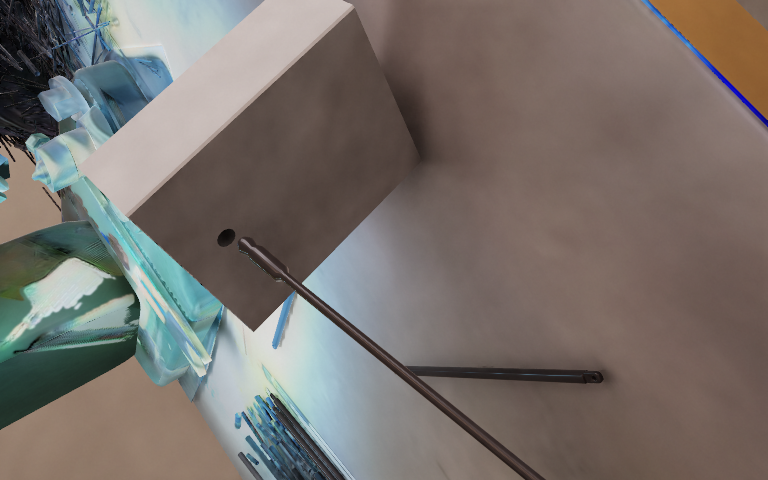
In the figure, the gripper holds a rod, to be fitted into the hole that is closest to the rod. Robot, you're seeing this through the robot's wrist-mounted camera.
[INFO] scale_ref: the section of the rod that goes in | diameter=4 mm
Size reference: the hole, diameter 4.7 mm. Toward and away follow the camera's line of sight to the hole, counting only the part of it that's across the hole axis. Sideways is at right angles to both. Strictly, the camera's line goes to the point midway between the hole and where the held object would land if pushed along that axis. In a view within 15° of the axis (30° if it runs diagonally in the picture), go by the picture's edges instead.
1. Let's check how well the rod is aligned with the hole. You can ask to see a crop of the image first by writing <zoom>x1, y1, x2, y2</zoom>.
<zoom>140, 140, 350, 350</zoom>
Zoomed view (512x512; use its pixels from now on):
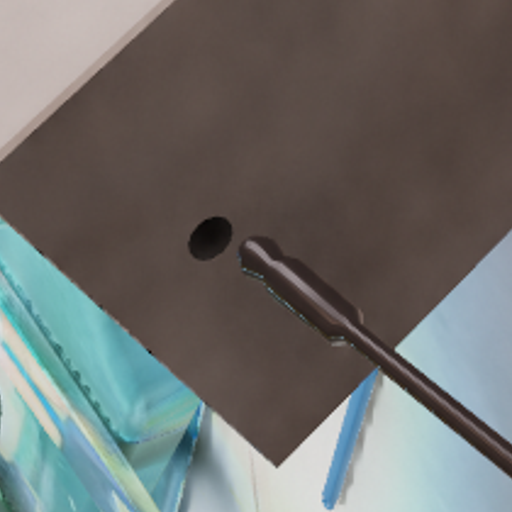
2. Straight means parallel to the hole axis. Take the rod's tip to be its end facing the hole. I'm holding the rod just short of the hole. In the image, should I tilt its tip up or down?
Up
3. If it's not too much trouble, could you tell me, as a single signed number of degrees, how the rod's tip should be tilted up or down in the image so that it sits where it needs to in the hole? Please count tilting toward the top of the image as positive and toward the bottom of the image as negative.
+2°
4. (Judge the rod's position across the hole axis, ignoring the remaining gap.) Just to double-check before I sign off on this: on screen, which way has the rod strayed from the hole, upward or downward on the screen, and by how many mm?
Upward, 1.6 mm
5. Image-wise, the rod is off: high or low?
High
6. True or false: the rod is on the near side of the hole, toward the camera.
True
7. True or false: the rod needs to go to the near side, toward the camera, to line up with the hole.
False
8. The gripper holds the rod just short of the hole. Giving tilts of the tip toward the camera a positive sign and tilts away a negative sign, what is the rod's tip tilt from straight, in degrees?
+2°
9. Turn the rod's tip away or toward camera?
away
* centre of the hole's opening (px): (210, 238)
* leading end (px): (248, 248)
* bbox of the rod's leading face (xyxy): [229, 228, 266, 267]
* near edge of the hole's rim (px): (196, 226)
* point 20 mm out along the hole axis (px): (334, 348)
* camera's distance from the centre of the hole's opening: 15.9 cm
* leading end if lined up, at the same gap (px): (285, 305)
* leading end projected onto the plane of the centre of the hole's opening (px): (172, 181)
